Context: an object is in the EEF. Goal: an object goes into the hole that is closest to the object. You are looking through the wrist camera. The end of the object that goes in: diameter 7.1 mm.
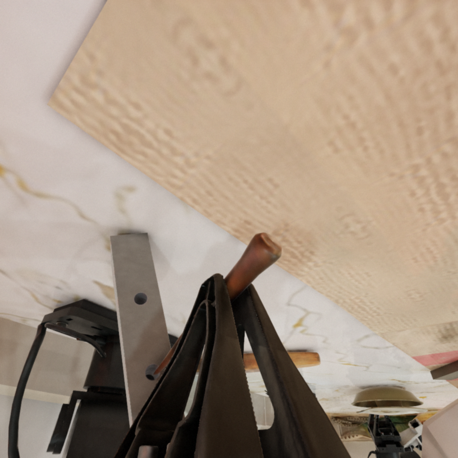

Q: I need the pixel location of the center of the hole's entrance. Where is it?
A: [152, 372]
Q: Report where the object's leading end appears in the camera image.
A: [155, 374]
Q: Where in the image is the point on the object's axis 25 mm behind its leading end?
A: [175, 351]
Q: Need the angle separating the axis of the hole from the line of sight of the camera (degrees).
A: 10 degrees
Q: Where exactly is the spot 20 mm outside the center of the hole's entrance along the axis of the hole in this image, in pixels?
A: [156, 365]
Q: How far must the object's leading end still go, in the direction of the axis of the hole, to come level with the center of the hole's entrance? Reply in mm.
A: Unclear when looking along the axis: probably 0 to 12 mm. A side view would help.
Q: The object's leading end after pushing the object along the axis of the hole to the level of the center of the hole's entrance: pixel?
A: [155, 375]
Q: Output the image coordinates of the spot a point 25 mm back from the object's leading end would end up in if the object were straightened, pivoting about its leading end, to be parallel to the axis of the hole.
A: [160, 365]
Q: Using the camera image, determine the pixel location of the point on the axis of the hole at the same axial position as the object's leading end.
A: [153, 370]
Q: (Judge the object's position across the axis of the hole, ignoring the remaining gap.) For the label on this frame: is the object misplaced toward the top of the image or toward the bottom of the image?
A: Bottom
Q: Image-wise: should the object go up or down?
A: Up
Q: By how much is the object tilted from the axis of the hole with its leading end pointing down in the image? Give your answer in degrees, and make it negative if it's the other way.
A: 19
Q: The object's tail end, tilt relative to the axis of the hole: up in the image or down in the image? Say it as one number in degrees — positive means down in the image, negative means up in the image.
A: -19
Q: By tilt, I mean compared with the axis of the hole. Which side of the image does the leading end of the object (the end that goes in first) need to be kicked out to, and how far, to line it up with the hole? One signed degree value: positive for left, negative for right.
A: -17°
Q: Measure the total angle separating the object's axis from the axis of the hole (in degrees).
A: 26 degrees
